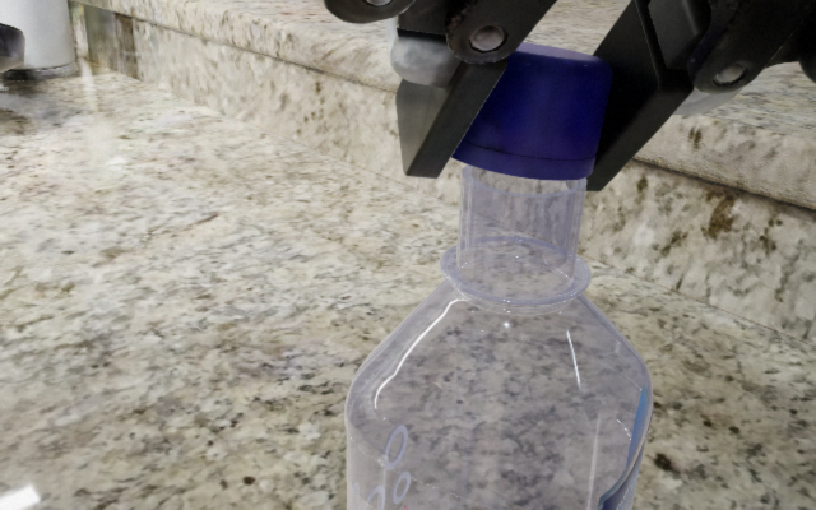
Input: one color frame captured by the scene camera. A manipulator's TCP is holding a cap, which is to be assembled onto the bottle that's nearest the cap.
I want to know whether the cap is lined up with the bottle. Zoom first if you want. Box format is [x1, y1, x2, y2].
[390, 0, 690, 300]
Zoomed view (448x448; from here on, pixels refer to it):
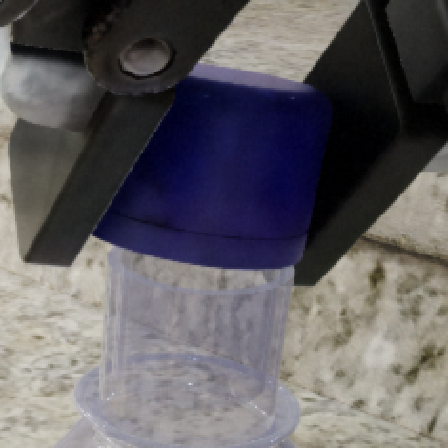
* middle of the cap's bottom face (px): [186, 237]
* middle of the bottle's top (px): [199, 261]
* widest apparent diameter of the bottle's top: 187 px
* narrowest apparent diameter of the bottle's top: 60 px
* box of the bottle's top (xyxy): [107, 233, 294, 294]
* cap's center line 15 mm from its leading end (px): [208, 126]
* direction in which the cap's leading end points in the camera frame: [-0.14, 0.93, 0.35]
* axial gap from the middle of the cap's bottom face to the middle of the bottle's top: 2.8 mm
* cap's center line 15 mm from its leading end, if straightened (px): [197, 127]
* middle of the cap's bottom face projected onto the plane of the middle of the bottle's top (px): [185, 256]
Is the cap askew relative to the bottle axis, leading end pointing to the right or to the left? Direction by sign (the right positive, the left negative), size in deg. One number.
-6
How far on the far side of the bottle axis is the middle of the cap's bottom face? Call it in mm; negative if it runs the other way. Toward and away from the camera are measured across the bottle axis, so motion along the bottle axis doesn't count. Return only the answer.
+1.7
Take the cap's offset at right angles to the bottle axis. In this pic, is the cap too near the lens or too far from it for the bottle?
Too far
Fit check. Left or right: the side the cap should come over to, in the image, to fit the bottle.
Right
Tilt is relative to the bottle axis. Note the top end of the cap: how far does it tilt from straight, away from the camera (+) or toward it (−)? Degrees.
5°
